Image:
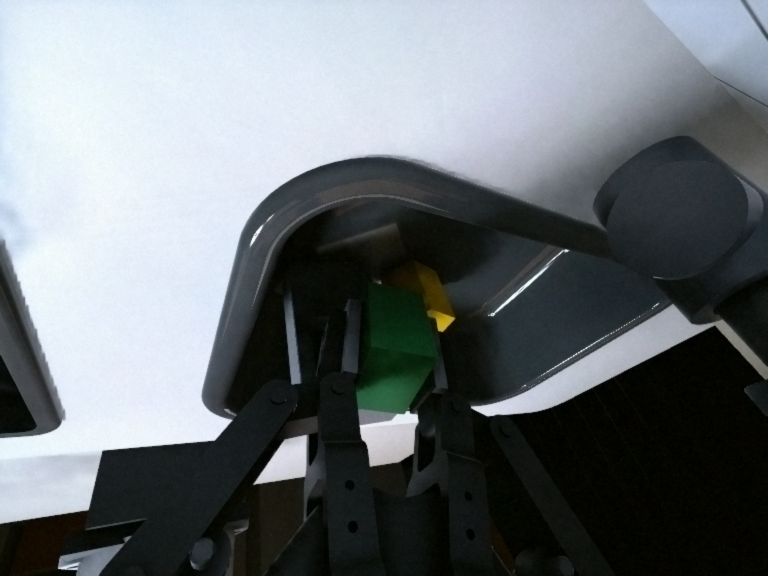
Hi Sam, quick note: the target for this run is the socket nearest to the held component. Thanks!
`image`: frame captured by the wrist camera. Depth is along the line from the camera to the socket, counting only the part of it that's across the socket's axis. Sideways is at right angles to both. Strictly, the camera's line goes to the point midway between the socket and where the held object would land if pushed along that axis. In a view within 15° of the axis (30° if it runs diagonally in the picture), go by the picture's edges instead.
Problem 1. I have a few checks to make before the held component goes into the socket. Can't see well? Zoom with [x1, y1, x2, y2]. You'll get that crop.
[210, 270, 490, 550]
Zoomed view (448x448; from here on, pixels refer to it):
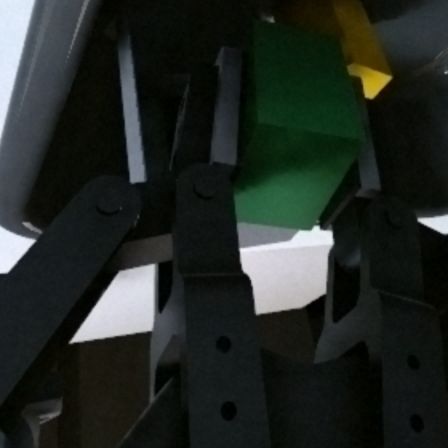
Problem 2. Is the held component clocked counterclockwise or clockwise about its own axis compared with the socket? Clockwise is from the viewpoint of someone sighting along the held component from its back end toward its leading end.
Clockwise
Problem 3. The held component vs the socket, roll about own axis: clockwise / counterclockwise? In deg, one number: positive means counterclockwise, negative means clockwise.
-14
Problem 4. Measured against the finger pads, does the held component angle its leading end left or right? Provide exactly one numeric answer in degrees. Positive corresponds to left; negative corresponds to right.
0
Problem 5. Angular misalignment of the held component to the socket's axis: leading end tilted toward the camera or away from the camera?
Toward
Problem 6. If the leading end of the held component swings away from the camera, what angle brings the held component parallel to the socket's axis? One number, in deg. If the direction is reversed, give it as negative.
11
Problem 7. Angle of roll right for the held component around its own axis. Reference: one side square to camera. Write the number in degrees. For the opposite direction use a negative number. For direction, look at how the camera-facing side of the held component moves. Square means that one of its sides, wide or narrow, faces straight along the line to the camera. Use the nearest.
23
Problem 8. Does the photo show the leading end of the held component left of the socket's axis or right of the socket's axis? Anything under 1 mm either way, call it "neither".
Right
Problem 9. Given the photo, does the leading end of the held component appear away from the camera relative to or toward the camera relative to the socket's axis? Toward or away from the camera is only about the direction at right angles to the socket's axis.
Toward
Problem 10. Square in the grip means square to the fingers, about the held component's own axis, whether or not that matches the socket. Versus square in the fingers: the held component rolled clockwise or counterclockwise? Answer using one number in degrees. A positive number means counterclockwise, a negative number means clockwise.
1
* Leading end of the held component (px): (260, 166)
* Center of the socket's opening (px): (212, 129)
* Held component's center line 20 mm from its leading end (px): (282, 119)
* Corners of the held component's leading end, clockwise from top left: (216, 109), (296, 123), (311, 232), (214, 220)
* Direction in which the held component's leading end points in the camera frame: [-0.32, 0.77, 0.56]
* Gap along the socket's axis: 8.1 mm
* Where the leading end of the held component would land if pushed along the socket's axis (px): (252, 178)
